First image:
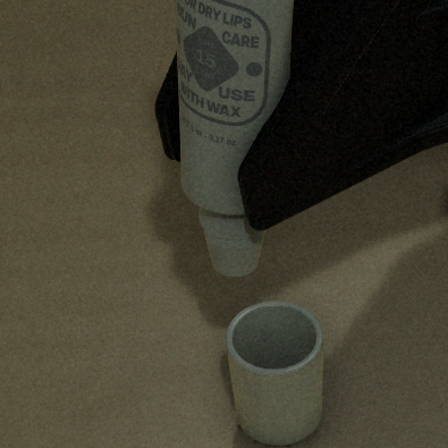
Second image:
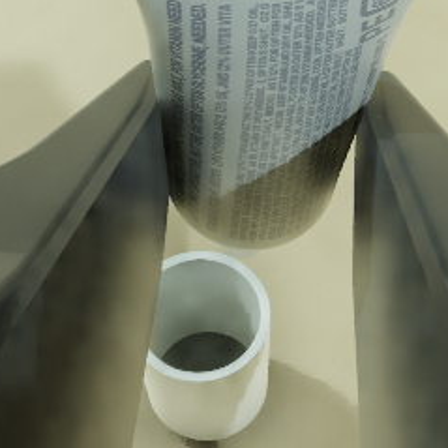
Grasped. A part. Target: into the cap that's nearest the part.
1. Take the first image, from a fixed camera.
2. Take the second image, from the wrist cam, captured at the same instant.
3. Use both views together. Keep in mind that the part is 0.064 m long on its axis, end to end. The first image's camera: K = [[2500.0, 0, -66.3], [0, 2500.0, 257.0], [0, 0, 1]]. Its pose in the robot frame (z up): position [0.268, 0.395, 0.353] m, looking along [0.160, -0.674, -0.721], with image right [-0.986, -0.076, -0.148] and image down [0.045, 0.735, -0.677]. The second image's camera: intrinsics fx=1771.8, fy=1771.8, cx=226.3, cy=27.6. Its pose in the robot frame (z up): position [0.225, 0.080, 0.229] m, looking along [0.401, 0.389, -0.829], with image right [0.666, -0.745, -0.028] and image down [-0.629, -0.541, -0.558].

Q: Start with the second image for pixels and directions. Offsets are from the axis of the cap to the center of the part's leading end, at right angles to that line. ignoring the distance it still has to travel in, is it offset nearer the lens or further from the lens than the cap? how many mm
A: further from the lens, 2.3 mm
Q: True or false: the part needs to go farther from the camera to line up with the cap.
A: False
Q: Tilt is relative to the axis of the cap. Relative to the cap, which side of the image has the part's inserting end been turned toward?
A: Left
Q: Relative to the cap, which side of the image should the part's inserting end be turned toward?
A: Right
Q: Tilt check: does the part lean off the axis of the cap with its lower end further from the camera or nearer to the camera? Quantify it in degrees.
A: Further, 8 degrees
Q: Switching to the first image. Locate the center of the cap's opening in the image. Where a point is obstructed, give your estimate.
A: (274, 336)
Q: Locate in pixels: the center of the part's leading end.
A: (234, 265)
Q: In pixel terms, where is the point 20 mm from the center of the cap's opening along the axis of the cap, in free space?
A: (267, 249)
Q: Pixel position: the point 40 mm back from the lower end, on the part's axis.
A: (233, 45)
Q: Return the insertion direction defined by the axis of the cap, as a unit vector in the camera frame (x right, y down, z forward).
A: [0.15, 0.68, 0.72]
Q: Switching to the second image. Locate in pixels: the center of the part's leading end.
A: (242, 227)
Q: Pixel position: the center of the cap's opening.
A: (199, 314)
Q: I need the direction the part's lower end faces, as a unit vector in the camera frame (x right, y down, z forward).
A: [-0.05, 0.44, 0.90]
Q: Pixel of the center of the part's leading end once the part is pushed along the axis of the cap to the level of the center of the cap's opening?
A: (245, 291)
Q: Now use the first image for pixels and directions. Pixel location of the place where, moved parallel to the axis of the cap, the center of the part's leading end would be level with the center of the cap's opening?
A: (240, 329)
